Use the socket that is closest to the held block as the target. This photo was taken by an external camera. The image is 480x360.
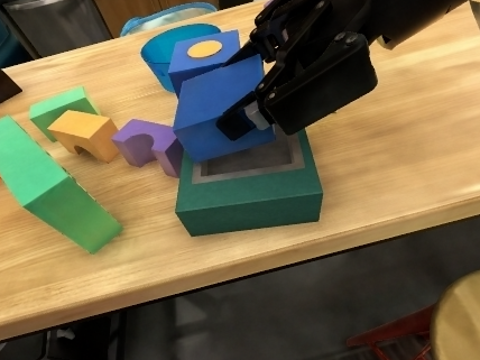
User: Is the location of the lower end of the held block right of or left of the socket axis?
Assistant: left

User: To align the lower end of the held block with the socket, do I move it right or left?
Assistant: right

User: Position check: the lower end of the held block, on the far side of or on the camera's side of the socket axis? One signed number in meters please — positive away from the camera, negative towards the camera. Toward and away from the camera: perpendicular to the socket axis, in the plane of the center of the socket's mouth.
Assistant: 0.0141

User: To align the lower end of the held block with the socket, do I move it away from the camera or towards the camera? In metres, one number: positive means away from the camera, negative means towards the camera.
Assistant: -0.0141

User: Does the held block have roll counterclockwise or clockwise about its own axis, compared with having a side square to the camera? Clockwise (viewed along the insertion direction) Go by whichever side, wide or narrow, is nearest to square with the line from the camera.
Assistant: clockwise

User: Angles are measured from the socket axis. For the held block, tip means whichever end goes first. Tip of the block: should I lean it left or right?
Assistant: Left.

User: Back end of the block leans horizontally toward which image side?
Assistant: Left
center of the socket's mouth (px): (244, 139)
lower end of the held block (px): (233, 126)
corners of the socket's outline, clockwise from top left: (204, 120), (283, 107), (295, 163), (200, 177)
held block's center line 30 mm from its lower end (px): (221, 97)
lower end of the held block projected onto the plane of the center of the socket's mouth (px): (234, 132)
